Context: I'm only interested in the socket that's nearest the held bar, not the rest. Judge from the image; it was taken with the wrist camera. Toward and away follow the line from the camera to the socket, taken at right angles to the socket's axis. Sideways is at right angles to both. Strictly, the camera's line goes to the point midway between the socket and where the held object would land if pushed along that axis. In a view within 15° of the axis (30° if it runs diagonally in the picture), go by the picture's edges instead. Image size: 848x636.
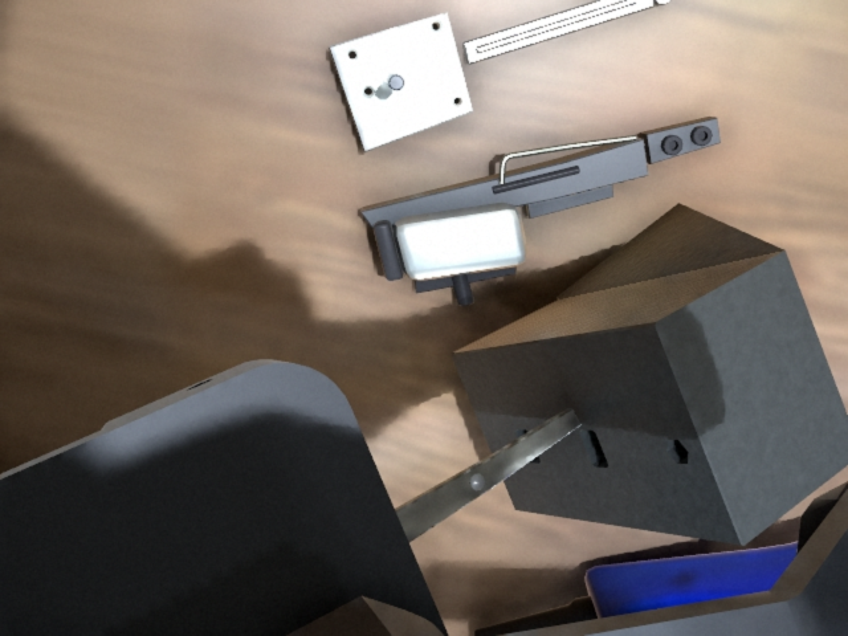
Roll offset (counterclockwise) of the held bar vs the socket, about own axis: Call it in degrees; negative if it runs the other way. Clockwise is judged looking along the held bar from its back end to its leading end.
-2
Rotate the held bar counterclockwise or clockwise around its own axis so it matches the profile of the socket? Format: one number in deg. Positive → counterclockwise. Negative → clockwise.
2
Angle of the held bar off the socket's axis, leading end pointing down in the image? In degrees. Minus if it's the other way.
-1
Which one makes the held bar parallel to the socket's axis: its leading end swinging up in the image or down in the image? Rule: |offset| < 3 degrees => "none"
none
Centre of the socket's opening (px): [593, 448]
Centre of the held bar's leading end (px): [575, 415]
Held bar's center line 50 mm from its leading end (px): [411, 518]
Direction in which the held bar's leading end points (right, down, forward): [0.79, -0.39, 0.47]
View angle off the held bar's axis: 57 degrees
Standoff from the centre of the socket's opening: 0.0010 m
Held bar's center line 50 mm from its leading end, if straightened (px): [408, 514]
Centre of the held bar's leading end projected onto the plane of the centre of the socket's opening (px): [578, 414]
